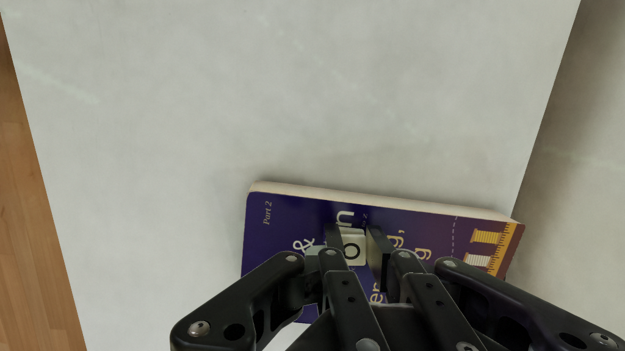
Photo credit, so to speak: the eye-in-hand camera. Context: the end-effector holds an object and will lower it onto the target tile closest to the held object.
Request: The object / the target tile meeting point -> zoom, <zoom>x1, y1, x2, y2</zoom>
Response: <zoom>300, 200, 400, 300</zoom>
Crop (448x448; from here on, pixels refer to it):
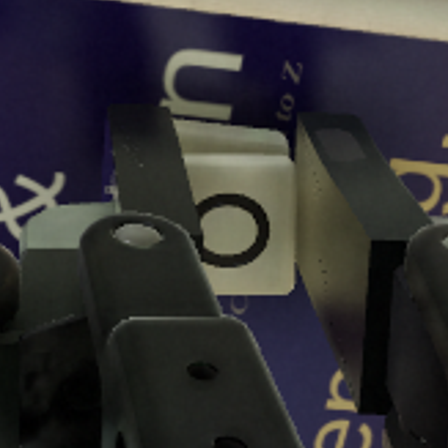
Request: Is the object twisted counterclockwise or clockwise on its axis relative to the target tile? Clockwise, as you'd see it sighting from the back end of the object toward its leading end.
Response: Counterclockwise
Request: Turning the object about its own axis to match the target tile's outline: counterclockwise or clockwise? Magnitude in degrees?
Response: Clockwise, 8°
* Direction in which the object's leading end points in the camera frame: [-0.01, -0.09, 1.00]
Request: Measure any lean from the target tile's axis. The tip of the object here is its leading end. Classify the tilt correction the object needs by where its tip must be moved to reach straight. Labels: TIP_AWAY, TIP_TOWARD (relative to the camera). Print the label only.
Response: TIP_TOWARD
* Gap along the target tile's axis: 6.5 mm
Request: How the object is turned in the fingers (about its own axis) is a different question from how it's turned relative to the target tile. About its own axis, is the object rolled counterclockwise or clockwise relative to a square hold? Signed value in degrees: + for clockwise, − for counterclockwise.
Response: -2
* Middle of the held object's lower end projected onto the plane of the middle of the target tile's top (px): (216, 194)
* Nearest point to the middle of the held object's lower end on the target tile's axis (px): (223, 220)
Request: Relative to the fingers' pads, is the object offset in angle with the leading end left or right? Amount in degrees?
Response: 0°
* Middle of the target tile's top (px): (216, 195)
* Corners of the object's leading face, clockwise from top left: (156, 153), (292, 153), (289, 284), (154, 284)
